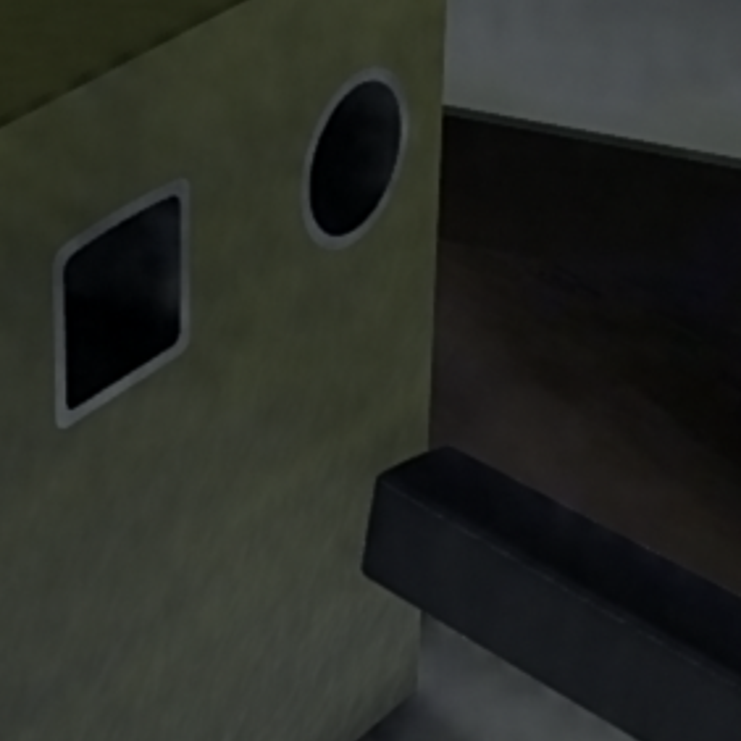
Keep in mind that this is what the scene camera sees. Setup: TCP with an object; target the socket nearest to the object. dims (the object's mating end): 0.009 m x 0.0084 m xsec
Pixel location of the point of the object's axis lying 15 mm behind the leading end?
(578, 603)
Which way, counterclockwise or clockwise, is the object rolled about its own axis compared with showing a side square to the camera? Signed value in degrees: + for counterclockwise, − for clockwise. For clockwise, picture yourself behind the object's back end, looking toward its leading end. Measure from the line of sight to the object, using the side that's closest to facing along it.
34
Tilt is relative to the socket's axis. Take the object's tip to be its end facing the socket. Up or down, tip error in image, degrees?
Up 6°
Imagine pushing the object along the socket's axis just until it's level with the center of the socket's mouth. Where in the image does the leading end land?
(129, 394)
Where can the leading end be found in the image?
(401, 506)
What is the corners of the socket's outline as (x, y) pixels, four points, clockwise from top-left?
(62, 254), (180, 186), (180, 341), (66, 414)
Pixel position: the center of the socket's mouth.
(123, 299)
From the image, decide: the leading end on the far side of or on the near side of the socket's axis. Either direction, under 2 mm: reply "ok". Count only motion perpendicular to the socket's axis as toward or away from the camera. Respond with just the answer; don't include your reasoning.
far side
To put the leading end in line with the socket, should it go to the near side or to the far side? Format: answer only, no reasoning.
near side
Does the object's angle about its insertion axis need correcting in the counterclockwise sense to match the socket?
Yes.
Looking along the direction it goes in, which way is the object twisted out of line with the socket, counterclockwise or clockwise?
It's twisted 7° clockwise out of line.
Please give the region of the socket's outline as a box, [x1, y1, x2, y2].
[62, 186, 180, 414]
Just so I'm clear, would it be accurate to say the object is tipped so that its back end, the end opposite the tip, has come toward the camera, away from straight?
Yes
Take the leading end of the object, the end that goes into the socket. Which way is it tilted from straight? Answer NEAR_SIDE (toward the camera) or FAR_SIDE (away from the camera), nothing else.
FAR_SIDE
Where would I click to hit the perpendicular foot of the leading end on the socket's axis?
(401, 405)
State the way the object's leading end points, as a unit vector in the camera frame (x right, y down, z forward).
[-0.65, -0.33, 0.68]
